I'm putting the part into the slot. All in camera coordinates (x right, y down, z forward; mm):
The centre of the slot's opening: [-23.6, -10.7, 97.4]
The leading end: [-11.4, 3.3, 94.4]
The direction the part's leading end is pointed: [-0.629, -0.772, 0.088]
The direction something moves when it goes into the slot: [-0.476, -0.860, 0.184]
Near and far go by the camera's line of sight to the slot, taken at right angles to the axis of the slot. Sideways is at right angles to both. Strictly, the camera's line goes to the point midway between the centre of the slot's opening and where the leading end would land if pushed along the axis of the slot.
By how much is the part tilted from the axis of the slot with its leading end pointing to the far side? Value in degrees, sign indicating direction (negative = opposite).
-4

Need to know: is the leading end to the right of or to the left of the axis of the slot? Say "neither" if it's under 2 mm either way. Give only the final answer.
Right

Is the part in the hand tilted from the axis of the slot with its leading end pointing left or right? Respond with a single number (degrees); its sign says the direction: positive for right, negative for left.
-11
